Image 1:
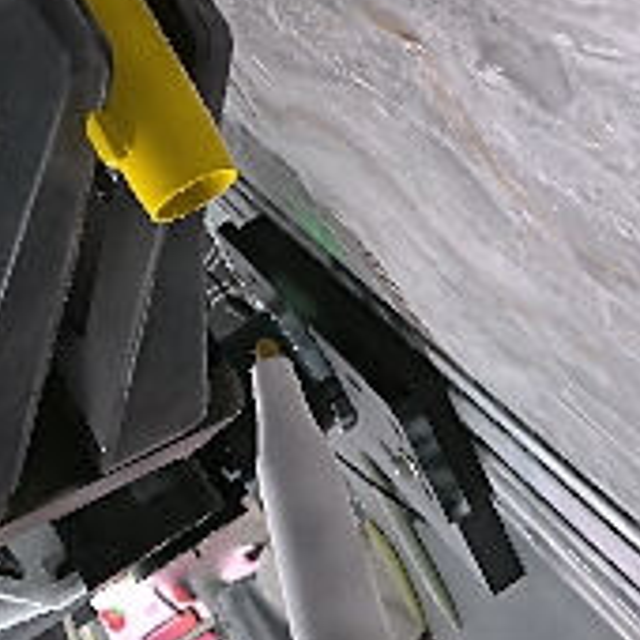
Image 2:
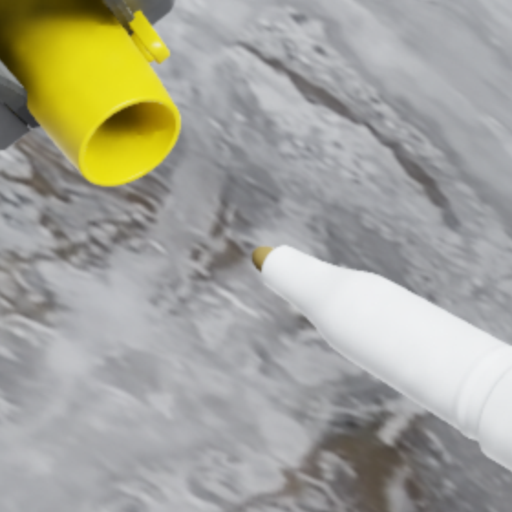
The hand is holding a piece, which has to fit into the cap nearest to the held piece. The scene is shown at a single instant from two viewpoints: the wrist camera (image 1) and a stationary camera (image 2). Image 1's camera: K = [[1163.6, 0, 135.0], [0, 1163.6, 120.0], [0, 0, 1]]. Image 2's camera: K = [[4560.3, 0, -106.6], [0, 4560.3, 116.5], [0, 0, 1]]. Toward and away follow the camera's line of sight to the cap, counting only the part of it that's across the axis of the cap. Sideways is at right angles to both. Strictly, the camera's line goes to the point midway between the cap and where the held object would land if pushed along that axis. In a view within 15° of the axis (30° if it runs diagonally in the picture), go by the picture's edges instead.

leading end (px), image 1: (263, 338)
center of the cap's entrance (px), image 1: (196, 195)
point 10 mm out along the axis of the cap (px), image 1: (240, 273)
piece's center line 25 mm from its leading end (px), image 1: (329, 593)
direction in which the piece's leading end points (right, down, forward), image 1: [-0.19, -0.84, 0.50]
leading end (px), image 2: (254, 252)
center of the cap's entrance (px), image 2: (130, 142)
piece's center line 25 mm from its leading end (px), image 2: (454, 370)
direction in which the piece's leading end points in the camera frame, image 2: [-0.65, -0.40, 0.64]
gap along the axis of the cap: 18 mm
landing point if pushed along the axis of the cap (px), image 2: (164, 131)
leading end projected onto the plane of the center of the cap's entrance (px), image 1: (181, 194)

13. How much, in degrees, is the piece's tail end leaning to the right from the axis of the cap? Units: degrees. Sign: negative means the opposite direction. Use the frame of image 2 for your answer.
18

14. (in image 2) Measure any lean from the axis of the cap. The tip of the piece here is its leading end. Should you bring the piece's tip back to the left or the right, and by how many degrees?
The right, 18°

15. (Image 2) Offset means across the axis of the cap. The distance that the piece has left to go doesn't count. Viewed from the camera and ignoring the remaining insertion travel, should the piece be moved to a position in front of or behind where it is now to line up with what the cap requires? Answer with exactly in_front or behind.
in_front

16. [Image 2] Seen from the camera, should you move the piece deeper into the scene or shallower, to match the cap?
Shallower

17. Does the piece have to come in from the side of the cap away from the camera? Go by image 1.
No

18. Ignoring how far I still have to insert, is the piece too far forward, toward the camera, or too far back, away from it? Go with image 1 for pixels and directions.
It's too far forward.

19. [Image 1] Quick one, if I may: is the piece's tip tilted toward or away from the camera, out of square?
Away

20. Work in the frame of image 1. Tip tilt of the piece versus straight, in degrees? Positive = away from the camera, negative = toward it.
+11°
